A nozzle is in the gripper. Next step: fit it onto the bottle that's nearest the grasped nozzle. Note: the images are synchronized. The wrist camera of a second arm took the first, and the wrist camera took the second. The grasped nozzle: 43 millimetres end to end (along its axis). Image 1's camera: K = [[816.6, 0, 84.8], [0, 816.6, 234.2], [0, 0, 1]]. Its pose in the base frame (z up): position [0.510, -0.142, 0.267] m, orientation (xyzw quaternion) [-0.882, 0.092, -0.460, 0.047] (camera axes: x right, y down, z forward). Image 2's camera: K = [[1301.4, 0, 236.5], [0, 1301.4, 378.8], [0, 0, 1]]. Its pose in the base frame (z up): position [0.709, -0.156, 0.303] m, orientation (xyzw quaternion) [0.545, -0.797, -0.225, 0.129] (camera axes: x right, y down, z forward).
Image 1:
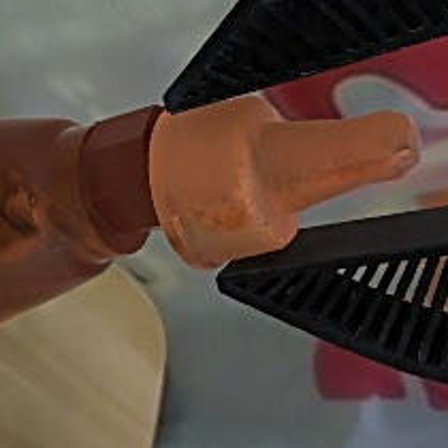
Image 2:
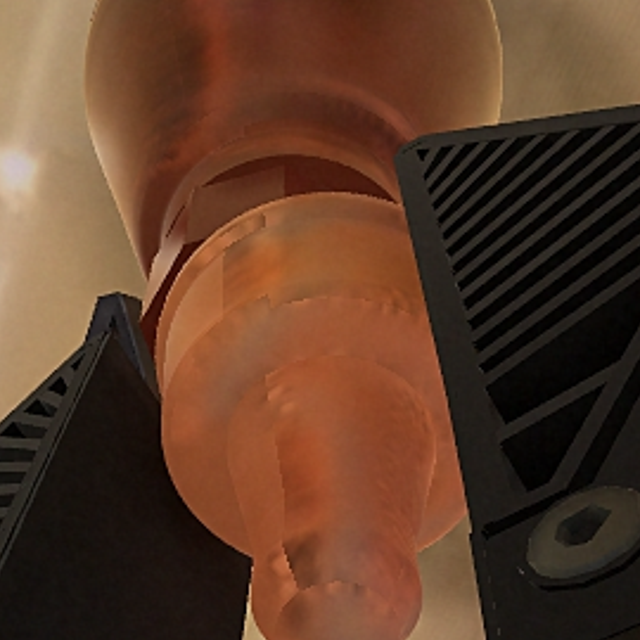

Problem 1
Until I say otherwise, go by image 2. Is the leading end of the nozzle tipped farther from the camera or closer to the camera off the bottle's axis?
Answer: Farther
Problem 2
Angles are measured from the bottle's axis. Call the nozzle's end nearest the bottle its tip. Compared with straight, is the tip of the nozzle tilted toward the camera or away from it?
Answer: The tip is tilted 2° away from the camera.
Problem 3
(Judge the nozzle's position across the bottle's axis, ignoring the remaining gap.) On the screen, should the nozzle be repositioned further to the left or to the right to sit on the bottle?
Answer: It should be repositioned further to the left.
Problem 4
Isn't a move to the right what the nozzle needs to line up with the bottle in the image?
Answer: No
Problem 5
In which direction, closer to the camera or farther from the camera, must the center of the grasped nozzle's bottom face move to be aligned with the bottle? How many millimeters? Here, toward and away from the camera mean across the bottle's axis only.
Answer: 0.1 mm farther
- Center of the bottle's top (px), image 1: (175, 164)
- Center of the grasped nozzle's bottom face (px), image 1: (189, 188)
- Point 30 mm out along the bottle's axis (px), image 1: (322, 127)
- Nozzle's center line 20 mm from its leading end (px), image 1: (288, 168)
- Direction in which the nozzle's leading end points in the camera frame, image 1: [-0.82, 0.16, 0.55]
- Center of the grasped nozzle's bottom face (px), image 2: (327, 350)
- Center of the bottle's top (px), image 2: (267, 337)
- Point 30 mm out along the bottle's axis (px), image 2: (260, 520)
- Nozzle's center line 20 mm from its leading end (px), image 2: (333, 461)
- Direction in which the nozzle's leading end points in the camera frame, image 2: [0.04, -0.47, 0.88]
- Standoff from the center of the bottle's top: 2.8 mm
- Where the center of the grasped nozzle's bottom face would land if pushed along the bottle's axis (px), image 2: (326, 336)
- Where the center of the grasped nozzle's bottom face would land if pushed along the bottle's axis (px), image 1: (177, 191)
